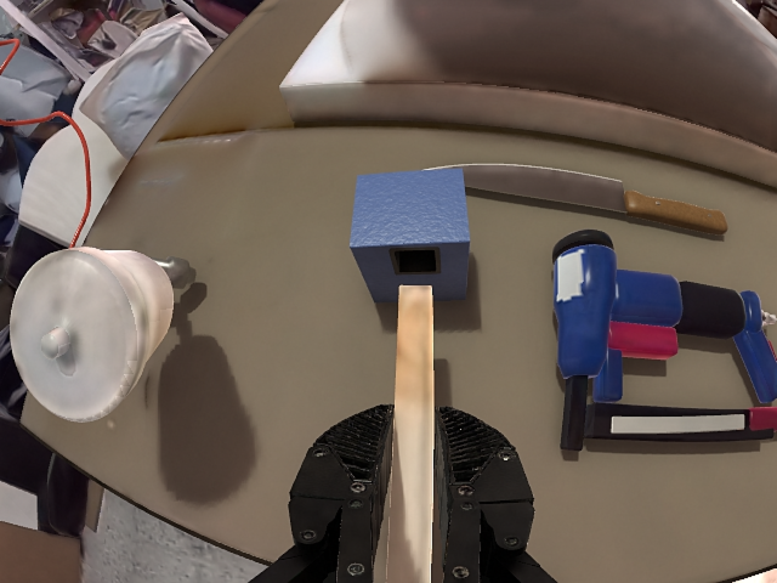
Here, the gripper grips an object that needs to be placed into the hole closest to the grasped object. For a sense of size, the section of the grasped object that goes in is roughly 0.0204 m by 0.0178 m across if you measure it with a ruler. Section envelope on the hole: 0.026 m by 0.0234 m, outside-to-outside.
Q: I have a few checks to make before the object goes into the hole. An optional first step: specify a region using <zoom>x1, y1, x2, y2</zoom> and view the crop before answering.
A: <zoom>270, 190, 510, 430</zoom>
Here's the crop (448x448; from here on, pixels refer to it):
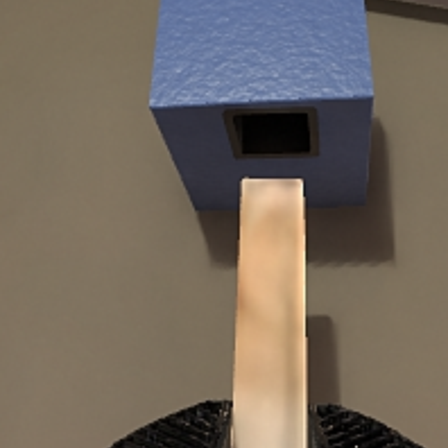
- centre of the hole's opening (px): (273,134)
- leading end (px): (273,195)
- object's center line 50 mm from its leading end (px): (270,355)
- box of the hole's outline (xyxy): [231, 111, 311, 155]
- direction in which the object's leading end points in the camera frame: [0.05, -0.83, 0.56]
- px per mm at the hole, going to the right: 3.1
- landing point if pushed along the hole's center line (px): (273,124)
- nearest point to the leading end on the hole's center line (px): (273,204)
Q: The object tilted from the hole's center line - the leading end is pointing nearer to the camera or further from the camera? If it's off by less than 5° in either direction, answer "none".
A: further
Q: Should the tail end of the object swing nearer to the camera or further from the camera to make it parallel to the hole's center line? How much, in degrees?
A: further, 8°
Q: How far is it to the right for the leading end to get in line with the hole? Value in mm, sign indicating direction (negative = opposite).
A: -0.1
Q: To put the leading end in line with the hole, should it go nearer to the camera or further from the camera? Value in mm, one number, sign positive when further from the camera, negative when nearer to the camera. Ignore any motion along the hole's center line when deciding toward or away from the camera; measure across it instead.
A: 6.1
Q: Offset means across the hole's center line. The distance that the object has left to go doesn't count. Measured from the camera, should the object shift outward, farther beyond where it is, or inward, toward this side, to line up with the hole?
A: Outward
